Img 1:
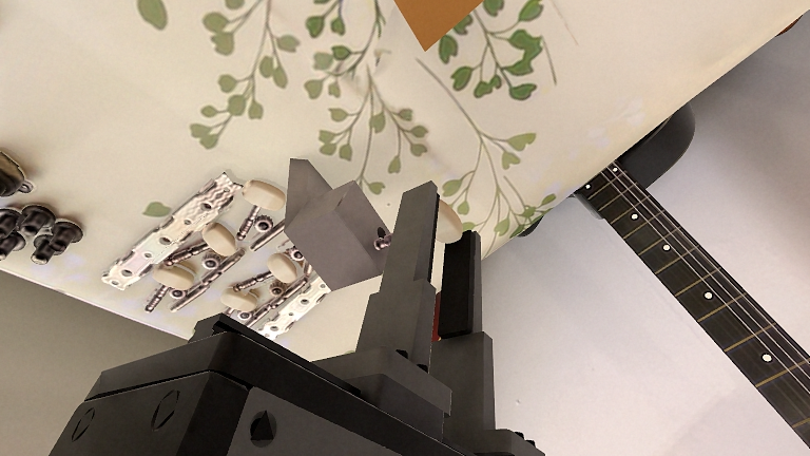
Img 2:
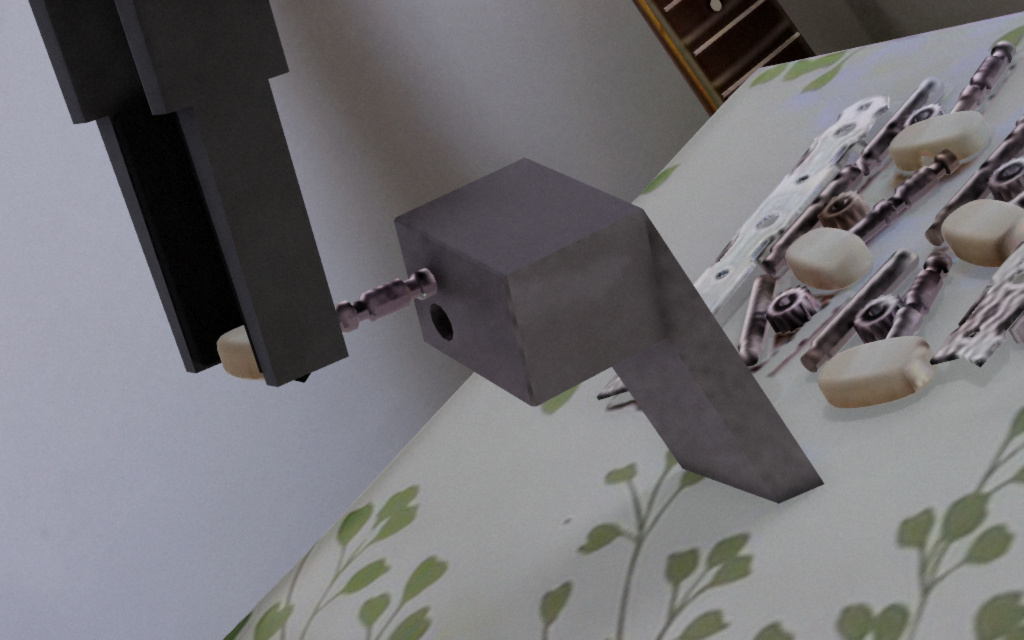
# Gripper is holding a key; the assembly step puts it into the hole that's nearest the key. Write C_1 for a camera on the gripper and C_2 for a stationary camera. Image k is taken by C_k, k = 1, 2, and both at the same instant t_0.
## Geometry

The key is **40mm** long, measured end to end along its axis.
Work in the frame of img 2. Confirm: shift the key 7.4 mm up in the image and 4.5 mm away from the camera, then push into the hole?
Not yet. That move goes the wrong way. Tilt the key's back end 2.3° down in the image and 3.9° away from the camera, pivoting on its leading end. Shift the key 7.4 mm down in the image and 4.5 mm away from the camera. Then push it straight in.
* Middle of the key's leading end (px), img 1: [377, 244]
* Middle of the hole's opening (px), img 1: [381, 234]
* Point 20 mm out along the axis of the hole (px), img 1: [419, 220]
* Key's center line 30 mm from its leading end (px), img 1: [434, 223]
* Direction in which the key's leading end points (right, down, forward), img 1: [-0.80, 0.31, 0.51]
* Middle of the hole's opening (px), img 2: [441, 322]
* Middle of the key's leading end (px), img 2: [429, 281]
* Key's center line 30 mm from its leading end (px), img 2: [281, 344]
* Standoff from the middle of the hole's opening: 0.6 mm
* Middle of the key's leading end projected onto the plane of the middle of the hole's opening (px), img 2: [431, 280]
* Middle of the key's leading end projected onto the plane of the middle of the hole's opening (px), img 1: [376, 245]
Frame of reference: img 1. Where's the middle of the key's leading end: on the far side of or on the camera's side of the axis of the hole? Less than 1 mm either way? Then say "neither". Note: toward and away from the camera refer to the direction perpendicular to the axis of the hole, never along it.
Camera's side
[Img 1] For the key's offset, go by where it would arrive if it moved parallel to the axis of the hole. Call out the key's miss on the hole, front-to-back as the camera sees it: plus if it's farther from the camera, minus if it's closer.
-7.8 mm
